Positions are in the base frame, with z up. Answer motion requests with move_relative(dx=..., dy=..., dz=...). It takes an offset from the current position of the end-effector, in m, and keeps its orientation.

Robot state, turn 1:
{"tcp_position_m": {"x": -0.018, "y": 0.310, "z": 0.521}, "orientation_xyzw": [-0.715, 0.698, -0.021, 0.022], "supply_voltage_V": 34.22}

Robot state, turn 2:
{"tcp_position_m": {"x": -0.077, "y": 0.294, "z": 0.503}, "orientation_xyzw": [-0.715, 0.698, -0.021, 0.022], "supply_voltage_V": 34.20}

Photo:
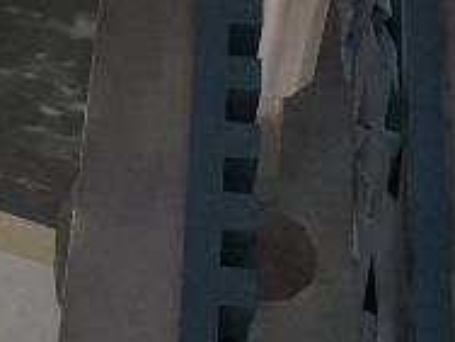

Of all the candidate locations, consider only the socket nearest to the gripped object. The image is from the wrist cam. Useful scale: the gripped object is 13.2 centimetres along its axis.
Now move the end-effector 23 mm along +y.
move_relative(dx=0.000, dy=0.023, dz=0.000)
